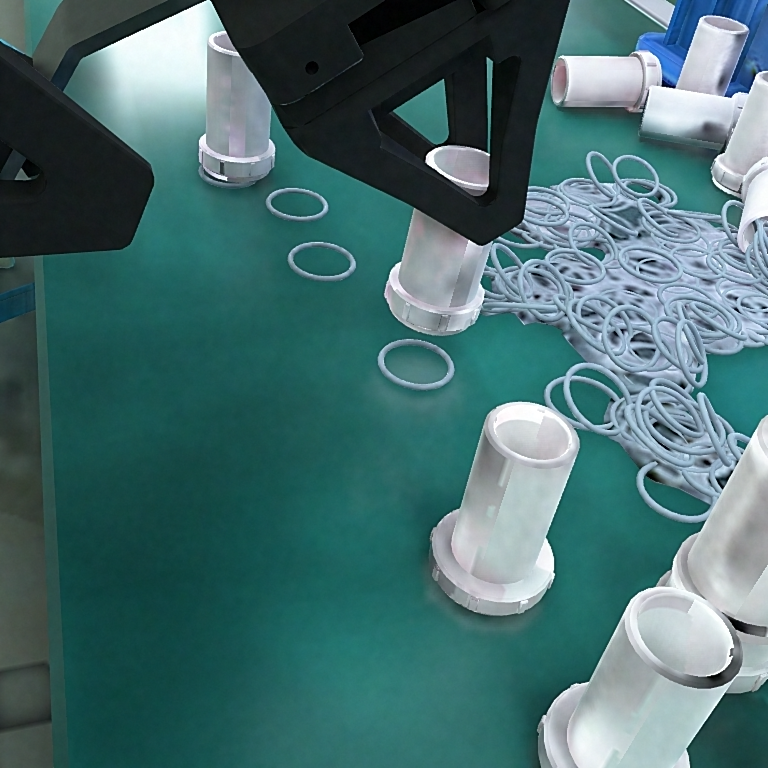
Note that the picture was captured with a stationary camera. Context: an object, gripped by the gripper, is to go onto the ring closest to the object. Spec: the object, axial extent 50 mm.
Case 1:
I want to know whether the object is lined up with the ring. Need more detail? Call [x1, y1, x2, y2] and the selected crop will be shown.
[260, 80, 650, 470]
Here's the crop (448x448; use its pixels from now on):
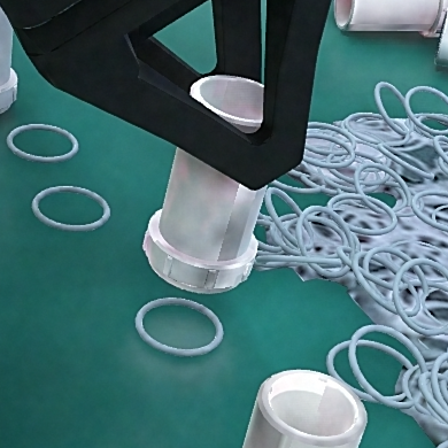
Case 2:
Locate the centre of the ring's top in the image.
(179, 324)
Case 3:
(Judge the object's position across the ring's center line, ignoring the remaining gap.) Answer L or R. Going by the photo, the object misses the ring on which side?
R
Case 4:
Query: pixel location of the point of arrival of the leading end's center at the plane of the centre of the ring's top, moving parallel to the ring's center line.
(188, 300)
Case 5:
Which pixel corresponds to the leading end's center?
(195, 265)
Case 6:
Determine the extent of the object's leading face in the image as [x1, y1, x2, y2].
[147, 236, 242, 295]
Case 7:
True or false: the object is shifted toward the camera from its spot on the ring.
False
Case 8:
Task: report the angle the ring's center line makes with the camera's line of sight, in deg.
53°
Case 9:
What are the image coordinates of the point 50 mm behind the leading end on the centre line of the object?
(240, 99)
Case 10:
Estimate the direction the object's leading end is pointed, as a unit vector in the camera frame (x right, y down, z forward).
[-0.19, 0.75, 0.64]
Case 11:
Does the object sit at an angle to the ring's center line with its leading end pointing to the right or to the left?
left
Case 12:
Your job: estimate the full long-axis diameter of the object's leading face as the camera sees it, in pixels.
97 px
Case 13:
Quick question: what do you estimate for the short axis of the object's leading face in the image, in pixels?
55 px
